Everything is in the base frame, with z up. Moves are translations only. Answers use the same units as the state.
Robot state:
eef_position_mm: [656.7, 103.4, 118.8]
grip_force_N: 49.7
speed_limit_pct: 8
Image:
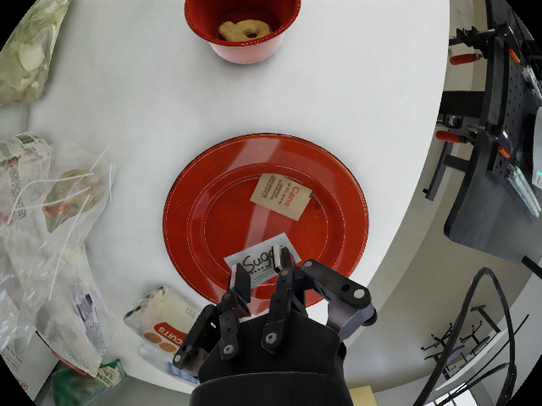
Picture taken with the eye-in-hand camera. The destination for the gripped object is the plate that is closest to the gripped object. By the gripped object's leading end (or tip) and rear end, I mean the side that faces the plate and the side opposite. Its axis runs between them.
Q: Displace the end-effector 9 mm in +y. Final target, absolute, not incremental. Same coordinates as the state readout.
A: [656.7, 112.4, 118.8]
